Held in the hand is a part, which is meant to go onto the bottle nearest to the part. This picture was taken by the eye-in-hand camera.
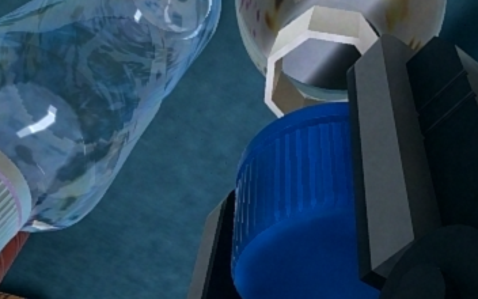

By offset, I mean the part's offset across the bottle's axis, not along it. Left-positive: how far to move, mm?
4.5 mm
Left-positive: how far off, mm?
-4.5 mm
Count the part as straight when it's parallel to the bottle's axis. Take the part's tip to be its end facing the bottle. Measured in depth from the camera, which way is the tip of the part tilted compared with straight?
Toward the camera
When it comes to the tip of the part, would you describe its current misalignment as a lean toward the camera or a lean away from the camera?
Toward
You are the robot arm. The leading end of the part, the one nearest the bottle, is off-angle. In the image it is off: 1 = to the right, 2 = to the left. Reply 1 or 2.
2
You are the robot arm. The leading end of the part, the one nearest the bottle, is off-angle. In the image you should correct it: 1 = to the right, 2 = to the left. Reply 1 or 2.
1
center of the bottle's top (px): [324, 89]
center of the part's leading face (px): [338, 180]
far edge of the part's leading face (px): [326, 242]
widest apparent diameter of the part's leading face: 203 px
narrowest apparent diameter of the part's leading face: 140 px
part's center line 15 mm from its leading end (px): [345, 263]
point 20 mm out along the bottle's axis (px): [315, 142]
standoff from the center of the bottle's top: 30.3 mm
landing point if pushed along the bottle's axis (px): [347, 90]
